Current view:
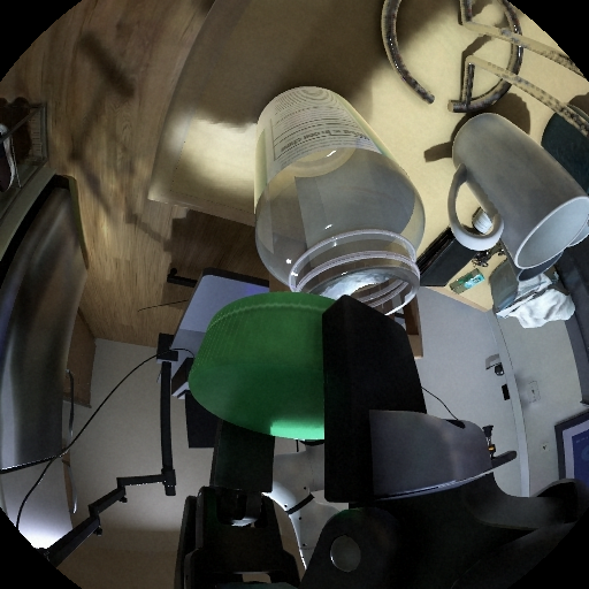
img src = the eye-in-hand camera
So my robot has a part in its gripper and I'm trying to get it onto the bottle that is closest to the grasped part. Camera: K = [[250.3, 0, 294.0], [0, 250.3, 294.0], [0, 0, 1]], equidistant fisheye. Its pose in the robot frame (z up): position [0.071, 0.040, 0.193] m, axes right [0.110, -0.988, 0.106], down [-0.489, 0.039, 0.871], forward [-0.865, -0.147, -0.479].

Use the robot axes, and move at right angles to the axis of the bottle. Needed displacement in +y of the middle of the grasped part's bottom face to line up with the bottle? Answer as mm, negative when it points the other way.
-28.2

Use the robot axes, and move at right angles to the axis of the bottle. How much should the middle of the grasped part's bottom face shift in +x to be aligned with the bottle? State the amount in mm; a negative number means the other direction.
-2.8

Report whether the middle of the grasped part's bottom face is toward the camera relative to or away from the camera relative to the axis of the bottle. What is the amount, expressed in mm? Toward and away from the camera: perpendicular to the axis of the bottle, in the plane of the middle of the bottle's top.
Toward, 11.2 mm

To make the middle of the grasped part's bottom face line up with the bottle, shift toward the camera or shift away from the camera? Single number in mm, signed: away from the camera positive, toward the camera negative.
11.2

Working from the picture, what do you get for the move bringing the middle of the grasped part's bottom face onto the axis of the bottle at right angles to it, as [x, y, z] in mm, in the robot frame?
[-2.8, -28.2, 0.0]

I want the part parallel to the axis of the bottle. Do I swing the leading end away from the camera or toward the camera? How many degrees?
Toward, 20°

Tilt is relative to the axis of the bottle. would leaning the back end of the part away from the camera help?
yes

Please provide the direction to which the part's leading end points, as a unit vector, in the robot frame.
[-0.29, -0.24, -0.93]

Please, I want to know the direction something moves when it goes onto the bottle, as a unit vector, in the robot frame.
[0.00, 0.00, -1.00]

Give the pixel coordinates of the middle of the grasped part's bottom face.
(295, 359)

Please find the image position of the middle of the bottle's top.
(361, 302)

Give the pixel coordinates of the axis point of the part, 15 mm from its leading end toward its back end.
(290, 402)

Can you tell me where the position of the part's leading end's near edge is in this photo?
(275, 290)

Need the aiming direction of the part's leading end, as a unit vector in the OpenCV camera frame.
[0.11, -0.68, 0.73]

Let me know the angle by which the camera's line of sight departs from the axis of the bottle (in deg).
66°

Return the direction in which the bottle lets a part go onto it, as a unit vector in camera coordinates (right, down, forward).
[-0.11, -0.87, 0.48]

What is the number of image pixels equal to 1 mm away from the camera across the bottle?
1.1

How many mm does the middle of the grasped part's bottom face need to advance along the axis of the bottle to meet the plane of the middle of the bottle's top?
20.5 mm

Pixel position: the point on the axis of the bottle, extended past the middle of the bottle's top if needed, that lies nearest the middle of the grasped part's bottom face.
(373, 353)

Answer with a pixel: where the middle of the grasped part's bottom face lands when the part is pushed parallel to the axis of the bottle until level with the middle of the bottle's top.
(289, 302)
